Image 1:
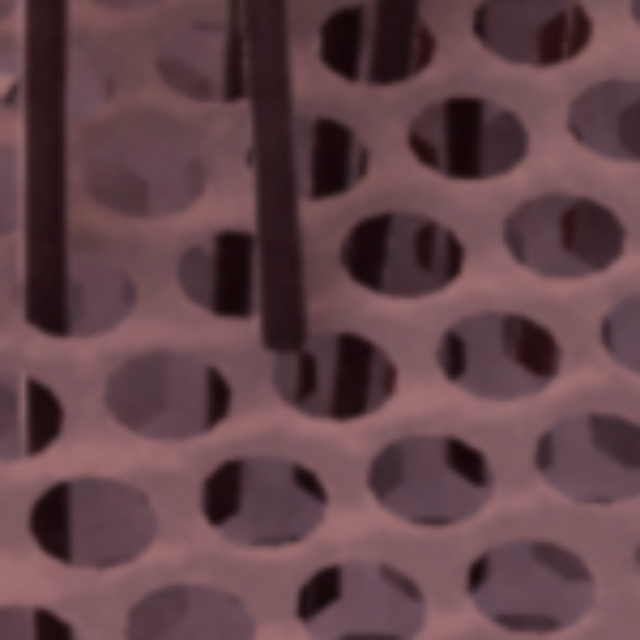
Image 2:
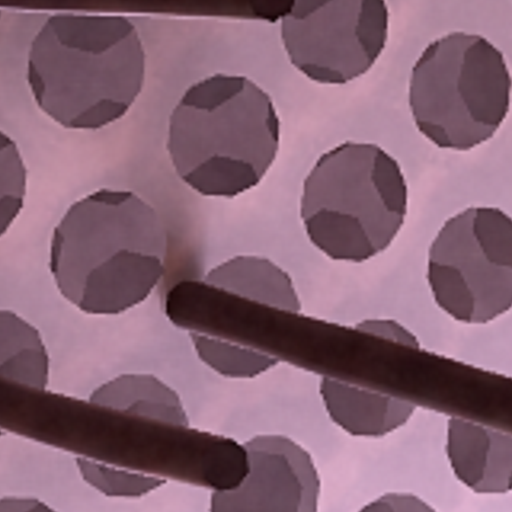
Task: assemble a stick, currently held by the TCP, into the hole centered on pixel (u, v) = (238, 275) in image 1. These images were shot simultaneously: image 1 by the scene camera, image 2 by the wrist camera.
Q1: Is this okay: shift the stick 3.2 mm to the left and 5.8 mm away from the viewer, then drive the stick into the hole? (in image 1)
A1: Not yet. Tilt the stick's tail end 5° to the right and 5° toward the viewer, pivoting on its leading end. Then make that move, and guide it straight in.
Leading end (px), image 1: (285, 337)
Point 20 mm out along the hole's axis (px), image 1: (249, 46)
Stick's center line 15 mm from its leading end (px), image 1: (274, 152)
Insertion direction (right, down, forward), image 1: [-0.06, 0.73, 0.68]
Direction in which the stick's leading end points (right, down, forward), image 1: [0.03, 0.79, 0.61]
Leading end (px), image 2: (188, 305)
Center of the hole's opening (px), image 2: (108, 252)
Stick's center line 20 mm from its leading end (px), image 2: (297, 338)
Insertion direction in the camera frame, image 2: [-0.50, -0.02, 0.87]
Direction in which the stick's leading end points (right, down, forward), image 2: [-0.39, 0.01, 0.92]
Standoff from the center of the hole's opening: 0.3 mm
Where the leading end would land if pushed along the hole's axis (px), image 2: (186, 304)
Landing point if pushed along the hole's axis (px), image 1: (284, 340)
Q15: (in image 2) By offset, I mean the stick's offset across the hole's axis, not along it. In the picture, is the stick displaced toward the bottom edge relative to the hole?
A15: Yes
